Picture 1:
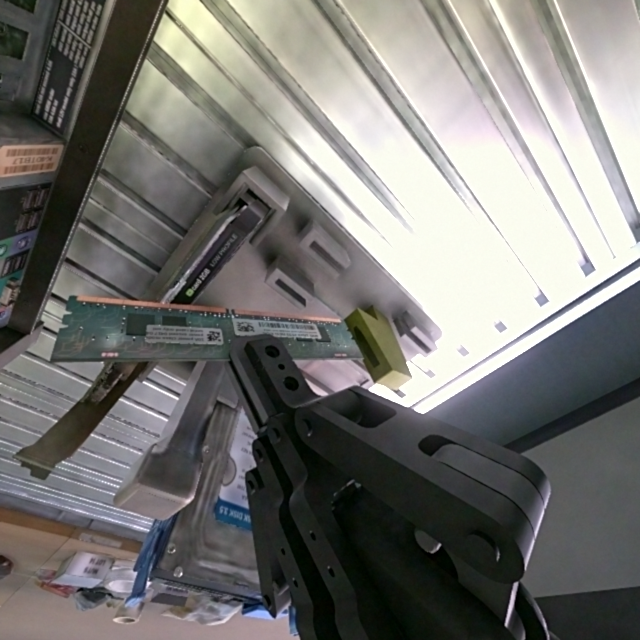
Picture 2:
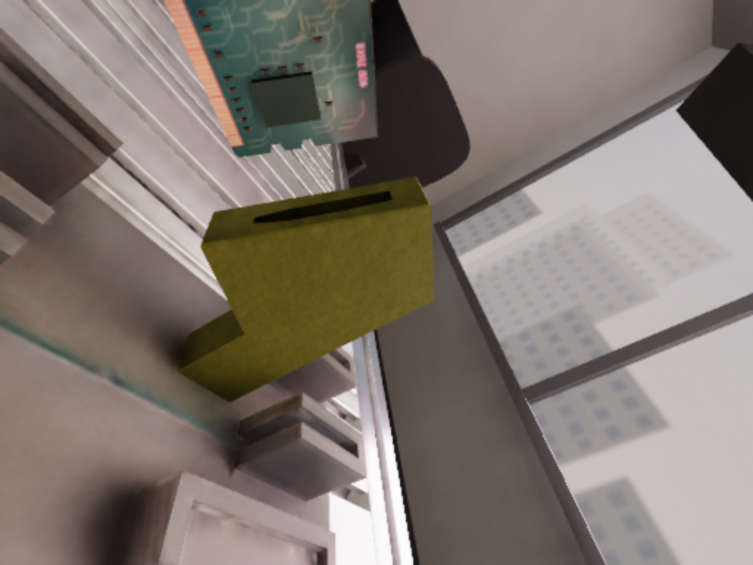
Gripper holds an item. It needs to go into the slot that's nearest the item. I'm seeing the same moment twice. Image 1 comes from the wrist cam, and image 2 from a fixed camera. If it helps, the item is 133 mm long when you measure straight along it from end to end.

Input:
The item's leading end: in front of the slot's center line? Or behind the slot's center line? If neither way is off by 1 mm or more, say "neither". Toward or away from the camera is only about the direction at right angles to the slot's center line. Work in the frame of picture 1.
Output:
neither
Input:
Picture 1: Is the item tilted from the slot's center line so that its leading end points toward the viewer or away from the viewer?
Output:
Toward
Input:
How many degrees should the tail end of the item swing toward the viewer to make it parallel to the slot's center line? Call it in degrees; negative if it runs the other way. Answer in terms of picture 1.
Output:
9
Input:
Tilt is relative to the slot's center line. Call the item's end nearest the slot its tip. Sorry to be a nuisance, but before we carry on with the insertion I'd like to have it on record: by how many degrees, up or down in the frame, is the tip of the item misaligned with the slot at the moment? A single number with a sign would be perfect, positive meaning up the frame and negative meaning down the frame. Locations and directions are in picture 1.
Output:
+17°
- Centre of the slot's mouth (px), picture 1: (365, 345)
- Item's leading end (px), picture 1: (352, 338)
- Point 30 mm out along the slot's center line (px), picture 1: (337, 332)
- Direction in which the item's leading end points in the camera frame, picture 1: [0.83, 0.07, 0.55]
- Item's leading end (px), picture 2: (307, 145)
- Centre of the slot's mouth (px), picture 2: (322, 208)
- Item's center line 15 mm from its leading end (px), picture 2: (290, 78)
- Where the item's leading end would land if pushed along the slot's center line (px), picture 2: (322, 207)
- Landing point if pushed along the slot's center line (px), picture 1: (365, 344)
